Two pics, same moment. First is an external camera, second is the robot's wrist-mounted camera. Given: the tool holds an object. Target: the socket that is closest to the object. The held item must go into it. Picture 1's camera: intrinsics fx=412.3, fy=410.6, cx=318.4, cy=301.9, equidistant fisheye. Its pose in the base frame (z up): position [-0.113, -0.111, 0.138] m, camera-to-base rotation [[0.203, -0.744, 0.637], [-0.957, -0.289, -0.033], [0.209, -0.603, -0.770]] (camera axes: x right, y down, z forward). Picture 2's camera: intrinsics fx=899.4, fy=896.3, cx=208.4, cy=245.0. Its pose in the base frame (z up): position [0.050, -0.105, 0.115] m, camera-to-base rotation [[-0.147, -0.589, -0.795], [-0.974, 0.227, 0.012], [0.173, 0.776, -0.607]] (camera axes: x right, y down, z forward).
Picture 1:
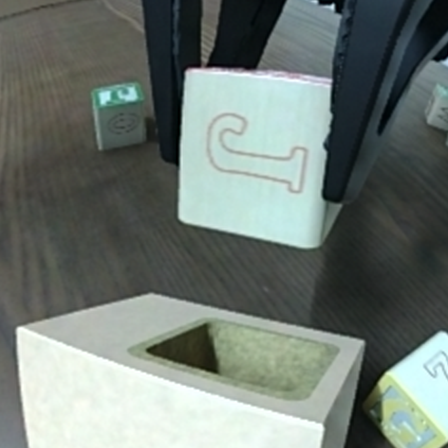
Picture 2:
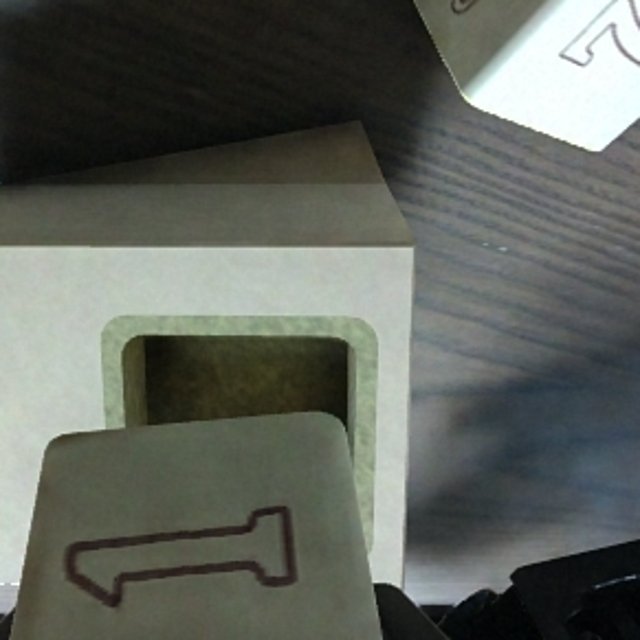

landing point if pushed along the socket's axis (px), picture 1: (249, 341)
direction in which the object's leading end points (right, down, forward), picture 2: [-0.01, -0.58, 0.81]
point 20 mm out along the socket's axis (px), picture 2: (228, 521)
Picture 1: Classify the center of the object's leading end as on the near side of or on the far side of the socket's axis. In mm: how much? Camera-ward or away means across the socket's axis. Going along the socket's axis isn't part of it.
far side, 6.7 mm
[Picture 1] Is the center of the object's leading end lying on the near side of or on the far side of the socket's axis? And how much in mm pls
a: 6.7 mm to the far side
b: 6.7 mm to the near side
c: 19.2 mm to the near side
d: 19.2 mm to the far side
a
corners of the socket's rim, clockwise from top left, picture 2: (120, 334), (357, 336), (352, 549), (130, 541)
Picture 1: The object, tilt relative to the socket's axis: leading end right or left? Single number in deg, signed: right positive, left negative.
3
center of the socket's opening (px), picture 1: (243, 349)
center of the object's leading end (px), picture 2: (207, 517)
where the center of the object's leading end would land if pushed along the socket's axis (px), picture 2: (228, 399)
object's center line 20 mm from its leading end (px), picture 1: (277, 122)
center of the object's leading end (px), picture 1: (266, 211)
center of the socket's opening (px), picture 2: (238, 443)
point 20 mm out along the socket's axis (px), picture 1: (254, 258)
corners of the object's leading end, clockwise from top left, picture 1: (173, 221), (231, 182), (343, 204), (318, 252)
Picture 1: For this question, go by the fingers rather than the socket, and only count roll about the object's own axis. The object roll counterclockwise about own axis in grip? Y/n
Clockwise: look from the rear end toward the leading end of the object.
yes
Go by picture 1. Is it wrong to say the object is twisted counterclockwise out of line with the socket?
No
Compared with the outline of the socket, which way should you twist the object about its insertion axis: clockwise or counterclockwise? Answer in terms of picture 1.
Twist it clockwise.
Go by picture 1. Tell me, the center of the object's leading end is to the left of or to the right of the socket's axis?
right
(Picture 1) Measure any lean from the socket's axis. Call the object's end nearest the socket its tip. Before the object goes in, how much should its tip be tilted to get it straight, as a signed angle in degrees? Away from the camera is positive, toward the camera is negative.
-21°
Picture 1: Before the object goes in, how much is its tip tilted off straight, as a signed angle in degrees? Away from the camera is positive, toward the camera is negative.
+21°
